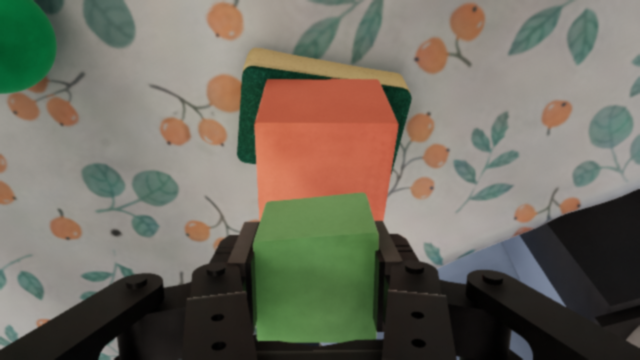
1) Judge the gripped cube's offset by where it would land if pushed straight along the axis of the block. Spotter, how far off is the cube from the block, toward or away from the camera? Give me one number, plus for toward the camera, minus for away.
+14.0 mm
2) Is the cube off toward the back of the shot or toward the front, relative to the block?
Toward the front
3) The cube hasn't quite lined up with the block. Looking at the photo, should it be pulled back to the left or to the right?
It should be pulled back to the right.
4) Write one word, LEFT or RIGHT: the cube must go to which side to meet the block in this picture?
RIGHT
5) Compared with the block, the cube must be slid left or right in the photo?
Right
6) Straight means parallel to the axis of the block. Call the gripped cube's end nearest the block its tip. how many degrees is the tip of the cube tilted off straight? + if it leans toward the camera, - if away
-16°
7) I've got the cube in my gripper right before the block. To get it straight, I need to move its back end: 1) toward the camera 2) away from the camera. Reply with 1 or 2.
2
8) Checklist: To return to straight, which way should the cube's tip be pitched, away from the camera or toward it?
The tip should be pitched 16° toward the camera.
